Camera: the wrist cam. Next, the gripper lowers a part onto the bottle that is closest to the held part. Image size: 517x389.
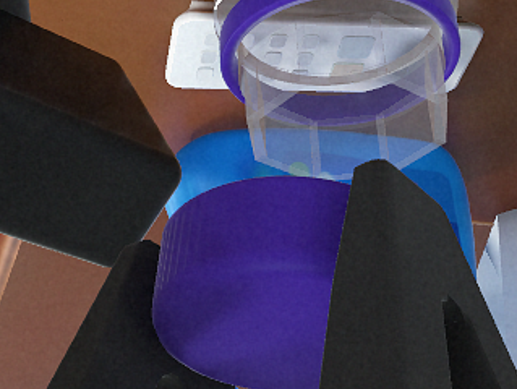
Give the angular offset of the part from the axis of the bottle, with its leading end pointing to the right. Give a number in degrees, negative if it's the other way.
4
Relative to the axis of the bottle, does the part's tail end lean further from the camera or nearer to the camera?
Nearer
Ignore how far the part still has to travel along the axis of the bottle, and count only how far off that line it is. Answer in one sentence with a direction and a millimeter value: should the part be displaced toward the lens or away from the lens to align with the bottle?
It should be displaced 5.6 mm toward the lens.
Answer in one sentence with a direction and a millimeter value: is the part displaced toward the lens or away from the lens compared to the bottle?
It is displaced 5.6 mm away from the lens.
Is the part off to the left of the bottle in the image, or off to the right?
It's off to the left.
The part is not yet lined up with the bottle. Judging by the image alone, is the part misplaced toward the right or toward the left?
Toward the left
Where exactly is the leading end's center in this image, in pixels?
(290, 247)
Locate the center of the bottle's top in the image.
(348, 131)
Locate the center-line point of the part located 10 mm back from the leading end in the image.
(288, 327)
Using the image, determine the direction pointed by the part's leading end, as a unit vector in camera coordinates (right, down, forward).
[0.04, -0.75, 0.66]
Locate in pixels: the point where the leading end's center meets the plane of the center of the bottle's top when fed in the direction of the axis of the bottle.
(284, 161)
